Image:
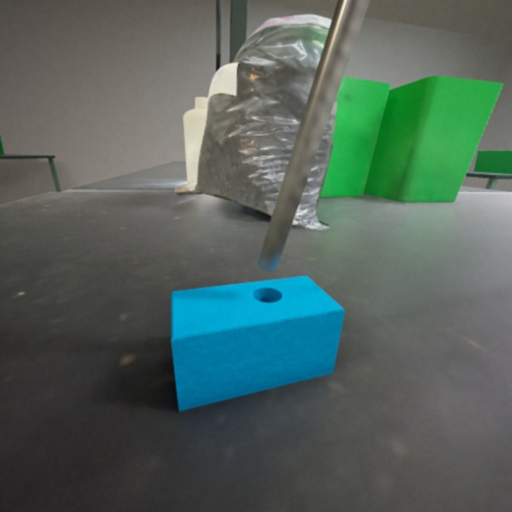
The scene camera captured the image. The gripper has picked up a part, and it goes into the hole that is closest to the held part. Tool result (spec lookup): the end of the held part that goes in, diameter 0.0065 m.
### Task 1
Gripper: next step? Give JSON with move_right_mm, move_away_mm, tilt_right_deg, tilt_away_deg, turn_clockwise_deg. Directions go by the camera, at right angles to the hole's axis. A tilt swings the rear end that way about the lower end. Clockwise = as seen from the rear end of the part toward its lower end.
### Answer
{"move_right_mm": 0.8, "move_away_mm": 2.3, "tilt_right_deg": -13, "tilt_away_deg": 4, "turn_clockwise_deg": 0}
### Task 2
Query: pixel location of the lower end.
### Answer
(266, 267)
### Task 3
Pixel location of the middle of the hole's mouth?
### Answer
(267, 294)
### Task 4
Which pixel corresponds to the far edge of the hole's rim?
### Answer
(267, 287)
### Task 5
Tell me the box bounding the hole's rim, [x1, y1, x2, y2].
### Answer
[252, 287, 282, 302]
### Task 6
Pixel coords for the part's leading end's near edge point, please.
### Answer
(266, 271)
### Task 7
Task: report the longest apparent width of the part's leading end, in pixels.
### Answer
20 px
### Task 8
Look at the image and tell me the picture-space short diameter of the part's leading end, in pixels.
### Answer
9 px
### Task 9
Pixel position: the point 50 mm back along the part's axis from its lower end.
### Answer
(322, 94)
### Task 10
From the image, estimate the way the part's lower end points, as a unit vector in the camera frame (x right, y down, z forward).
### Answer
[-0.26, 0.86, 0.43]
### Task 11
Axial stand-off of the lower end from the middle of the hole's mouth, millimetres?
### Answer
11.7 mm
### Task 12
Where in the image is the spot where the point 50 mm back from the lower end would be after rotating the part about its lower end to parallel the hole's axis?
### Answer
(275, 90)
